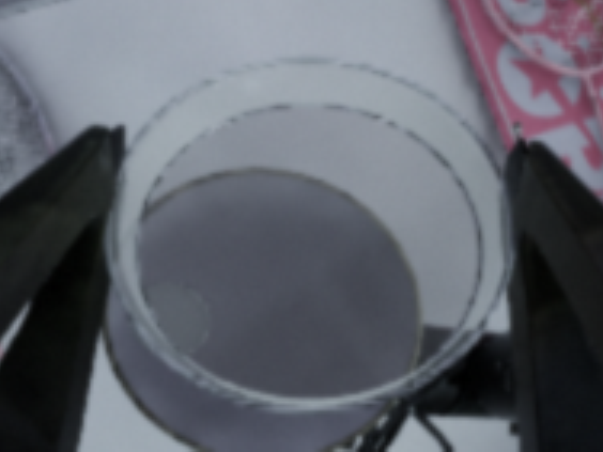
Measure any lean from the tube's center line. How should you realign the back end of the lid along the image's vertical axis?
Tilt it down
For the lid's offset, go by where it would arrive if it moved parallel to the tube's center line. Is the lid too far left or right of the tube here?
right
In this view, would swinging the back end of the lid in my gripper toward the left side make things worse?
Yes
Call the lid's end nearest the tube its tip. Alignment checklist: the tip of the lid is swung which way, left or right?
right
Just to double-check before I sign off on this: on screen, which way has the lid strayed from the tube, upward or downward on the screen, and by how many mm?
Upward, 13.5 mm
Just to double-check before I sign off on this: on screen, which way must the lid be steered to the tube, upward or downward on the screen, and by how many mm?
Downward, 13.5 mm
